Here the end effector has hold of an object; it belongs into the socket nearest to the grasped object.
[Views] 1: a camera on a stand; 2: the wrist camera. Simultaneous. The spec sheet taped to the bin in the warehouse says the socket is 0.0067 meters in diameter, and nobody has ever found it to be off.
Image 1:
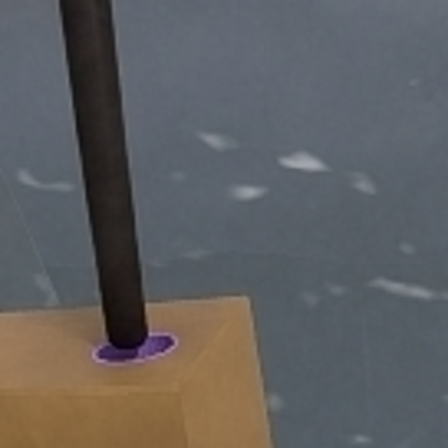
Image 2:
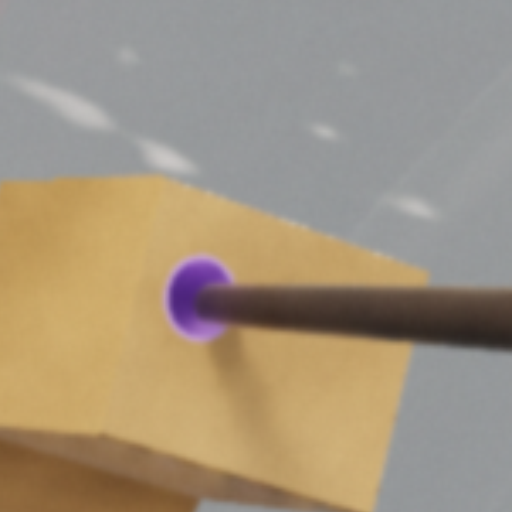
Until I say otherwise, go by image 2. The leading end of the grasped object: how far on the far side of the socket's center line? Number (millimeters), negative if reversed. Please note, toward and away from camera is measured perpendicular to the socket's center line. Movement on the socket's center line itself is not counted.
0.6

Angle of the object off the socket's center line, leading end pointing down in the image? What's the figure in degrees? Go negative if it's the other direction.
-1

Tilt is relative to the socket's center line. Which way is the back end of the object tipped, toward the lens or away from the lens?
Toward the lens

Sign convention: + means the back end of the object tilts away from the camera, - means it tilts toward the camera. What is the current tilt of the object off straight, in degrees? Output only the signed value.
-3
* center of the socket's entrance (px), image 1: (135, 347)
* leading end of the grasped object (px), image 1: (128, 345)
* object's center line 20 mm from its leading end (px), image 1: (98, 115)
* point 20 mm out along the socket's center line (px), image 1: (94, 117)
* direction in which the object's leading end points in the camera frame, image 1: [0.12, 0.99, 0.02]
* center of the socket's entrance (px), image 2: (200, 298)
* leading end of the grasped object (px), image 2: (206, 304)
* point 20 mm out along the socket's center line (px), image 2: (330, 301)
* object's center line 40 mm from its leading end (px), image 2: (465, 316)
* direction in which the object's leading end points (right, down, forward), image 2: [-0.48, -0.03, 0.88]
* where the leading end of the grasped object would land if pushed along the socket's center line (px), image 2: (206, 304)
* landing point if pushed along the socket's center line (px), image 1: (129, 347)

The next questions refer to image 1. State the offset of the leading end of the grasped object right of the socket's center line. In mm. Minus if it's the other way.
-0.5
